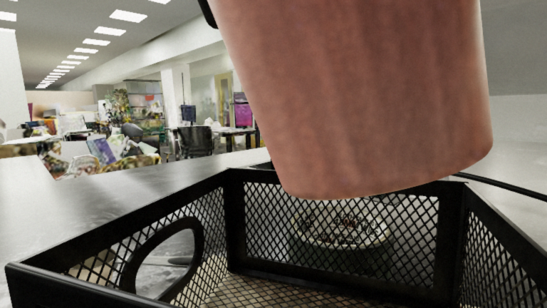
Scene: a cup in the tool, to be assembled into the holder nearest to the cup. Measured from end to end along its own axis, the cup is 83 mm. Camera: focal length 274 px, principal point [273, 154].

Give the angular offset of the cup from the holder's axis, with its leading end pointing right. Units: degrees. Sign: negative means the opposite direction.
15.9
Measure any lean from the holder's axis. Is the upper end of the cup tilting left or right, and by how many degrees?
Left, 15.9 degrees
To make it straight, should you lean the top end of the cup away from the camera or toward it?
toward
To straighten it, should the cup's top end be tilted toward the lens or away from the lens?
Toward the lens, 2.6 degrees.
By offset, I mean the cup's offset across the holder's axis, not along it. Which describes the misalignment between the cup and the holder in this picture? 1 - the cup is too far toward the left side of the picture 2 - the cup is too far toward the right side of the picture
2
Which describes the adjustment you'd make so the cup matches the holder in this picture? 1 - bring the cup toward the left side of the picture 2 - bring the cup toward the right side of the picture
1
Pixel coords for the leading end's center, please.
[376, 169]
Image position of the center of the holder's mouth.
[306, 211]
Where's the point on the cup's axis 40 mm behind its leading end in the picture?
[340, 38]
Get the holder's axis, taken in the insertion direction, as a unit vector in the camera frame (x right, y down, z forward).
[0.02, 0.98, 0.18]
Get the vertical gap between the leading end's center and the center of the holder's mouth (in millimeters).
12.9 mm
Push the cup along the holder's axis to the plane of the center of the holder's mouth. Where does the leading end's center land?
[374, 210]
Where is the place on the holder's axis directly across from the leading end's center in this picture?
[306, 170]
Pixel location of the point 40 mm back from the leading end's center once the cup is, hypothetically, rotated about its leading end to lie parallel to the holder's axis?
[381, 27]
